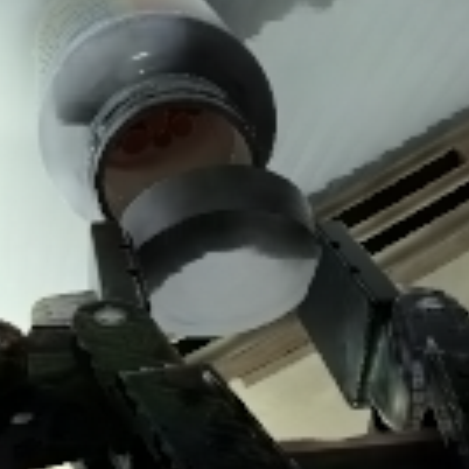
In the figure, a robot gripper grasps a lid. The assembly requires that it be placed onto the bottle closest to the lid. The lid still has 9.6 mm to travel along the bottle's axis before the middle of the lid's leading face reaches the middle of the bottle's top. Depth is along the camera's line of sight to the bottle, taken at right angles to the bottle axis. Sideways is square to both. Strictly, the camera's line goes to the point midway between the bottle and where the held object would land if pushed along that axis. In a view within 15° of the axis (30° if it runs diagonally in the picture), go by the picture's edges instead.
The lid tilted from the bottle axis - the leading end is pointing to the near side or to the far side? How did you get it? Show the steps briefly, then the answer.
If it were straight, the lid would be seen about 31° from end-on
It's seen about 50° from end-on
Its rear end leans 50 - 31 = 19° to the far side, so its leading end points to the near side
Answer: near side
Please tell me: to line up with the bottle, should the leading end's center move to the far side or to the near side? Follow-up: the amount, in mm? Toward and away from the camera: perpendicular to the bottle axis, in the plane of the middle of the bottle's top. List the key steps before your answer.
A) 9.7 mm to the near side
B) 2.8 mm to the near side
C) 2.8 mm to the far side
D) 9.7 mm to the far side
Leading end at [214, 235], bottle at [179, 179]
Gap along the axis ≈ 9.6 mm
Pushed straight on, it lands at [204, 213]
Its miss has a component of 41.6 px to the far side
Scale that way ≈ 4.27 px/mm
Offset = 41.6 / 4.27 = 9.7 mm
Answer: A
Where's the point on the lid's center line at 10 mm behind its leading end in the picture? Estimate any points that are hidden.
[222, 274]
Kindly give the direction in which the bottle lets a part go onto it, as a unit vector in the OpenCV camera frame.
[-0.06, -0.44, 0.90]
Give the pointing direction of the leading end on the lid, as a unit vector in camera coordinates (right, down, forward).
[-0.04, -0.72, 0.69]
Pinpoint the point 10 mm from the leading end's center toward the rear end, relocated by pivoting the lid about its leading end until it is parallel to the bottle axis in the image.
[225, 260]
